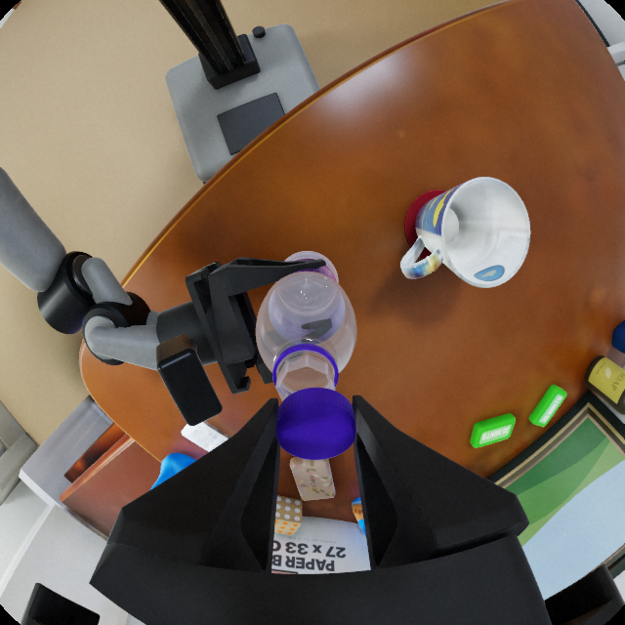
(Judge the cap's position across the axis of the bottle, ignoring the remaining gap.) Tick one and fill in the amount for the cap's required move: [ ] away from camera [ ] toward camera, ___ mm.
Toward camera, 5.9 mm
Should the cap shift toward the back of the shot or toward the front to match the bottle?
Toward the front
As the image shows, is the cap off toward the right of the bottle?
Yes
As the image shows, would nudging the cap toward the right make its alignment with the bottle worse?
Yes
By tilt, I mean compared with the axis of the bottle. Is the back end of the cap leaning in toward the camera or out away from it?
away
